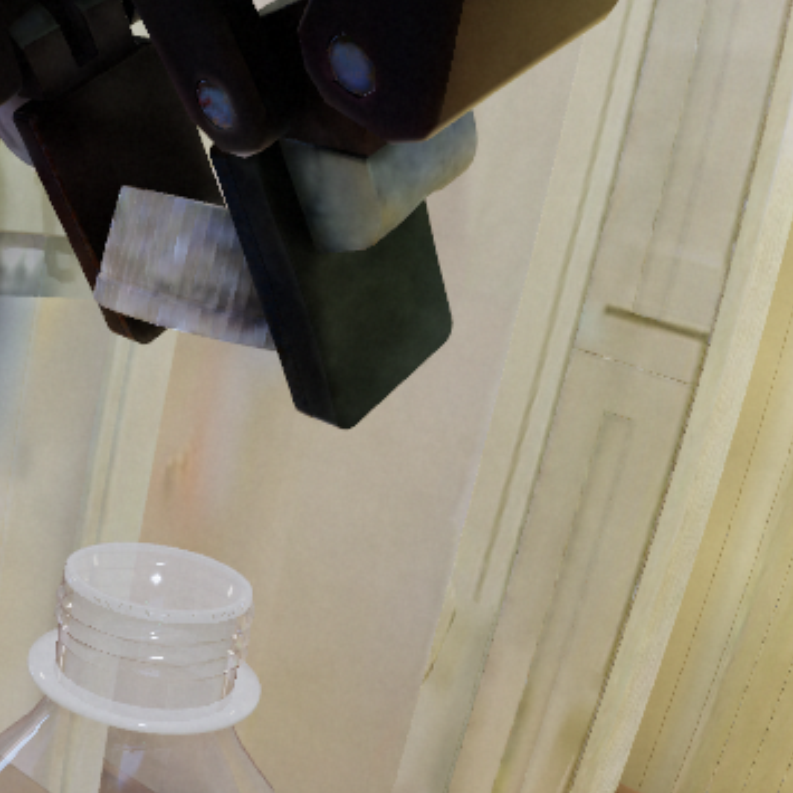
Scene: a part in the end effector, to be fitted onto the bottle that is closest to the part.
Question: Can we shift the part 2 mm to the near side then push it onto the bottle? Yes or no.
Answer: No. Tilt the part's tail end 3 degrees left, pivoting on its leading end. Then make that move, and push it straight on.
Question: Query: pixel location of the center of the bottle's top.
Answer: (160, 575)
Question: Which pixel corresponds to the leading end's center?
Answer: (211, 324)
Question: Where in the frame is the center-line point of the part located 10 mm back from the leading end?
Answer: (231, 246)
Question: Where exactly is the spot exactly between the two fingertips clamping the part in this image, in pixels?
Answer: (272, 336)
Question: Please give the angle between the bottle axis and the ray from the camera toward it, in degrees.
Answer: 70 degrees
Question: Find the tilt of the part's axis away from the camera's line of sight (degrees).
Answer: 84 degrees
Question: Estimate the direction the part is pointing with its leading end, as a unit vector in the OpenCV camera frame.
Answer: [-0.26, 0.90, 0.34]
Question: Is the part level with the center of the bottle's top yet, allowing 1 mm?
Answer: No
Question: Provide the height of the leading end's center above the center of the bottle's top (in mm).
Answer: 33 mm
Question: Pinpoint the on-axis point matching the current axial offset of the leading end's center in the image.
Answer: (206, 325)
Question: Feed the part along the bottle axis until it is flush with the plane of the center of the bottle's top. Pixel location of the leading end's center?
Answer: (165, 572)
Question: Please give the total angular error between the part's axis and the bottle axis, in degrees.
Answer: 3 degrees
